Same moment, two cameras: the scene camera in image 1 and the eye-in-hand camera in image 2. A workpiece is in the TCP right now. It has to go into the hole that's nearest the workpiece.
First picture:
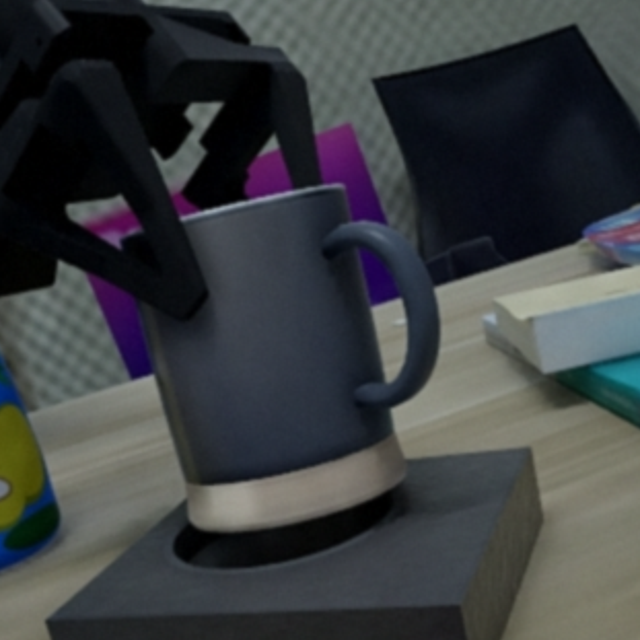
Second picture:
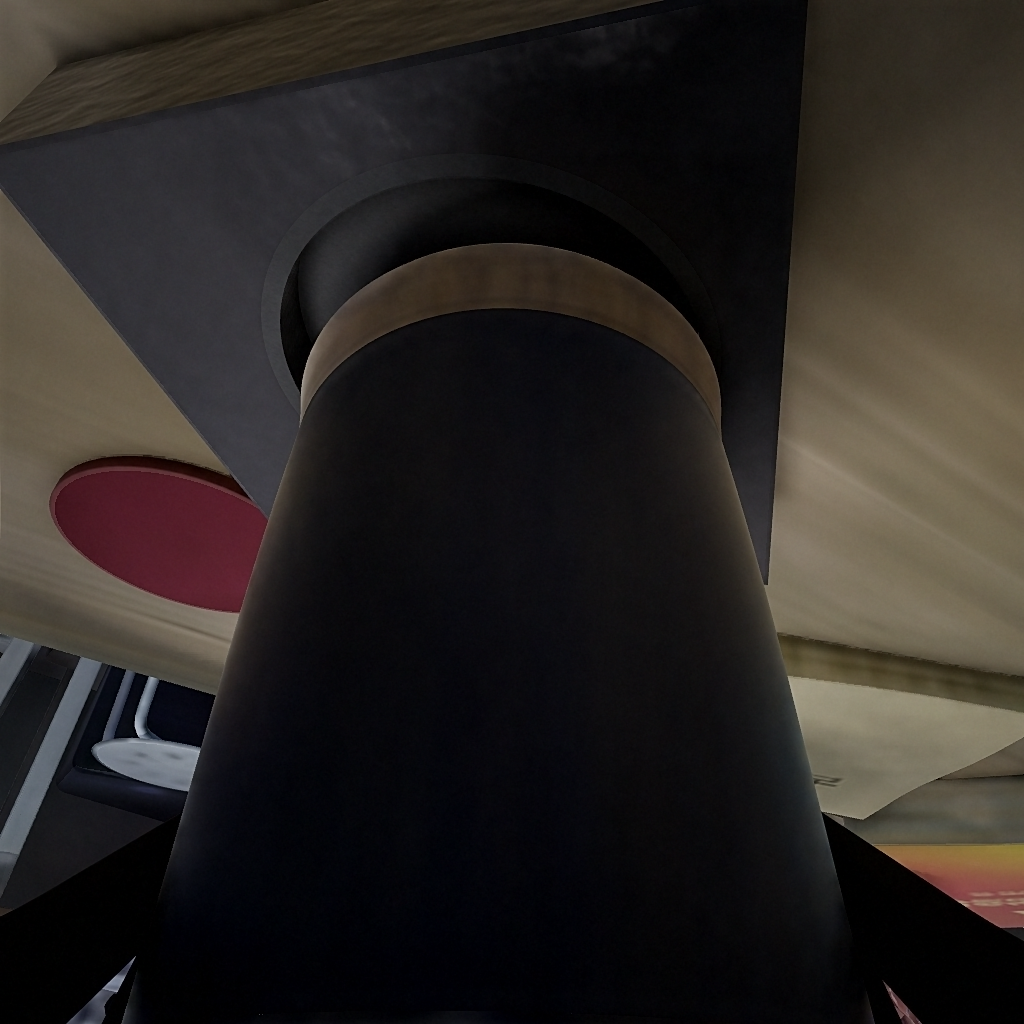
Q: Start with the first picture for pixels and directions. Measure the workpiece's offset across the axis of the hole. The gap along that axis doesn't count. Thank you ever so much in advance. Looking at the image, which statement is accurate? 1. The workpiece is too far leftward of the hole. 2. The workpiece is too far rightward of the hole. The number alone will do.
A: 2
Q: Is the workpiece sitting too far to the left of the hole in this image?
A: No
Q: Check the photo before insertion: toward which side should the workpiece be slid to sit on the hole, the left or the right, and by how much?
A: The left, 8.0 mm
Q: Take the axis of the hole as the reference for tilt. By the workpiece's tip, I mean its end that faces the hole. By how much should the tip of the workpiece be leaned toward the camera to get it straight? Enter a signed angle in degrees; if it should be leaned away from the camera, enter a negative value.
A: -6°
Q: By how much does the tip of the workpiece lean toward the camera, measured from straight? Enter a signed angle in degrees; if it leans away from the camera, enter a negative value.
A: 6°
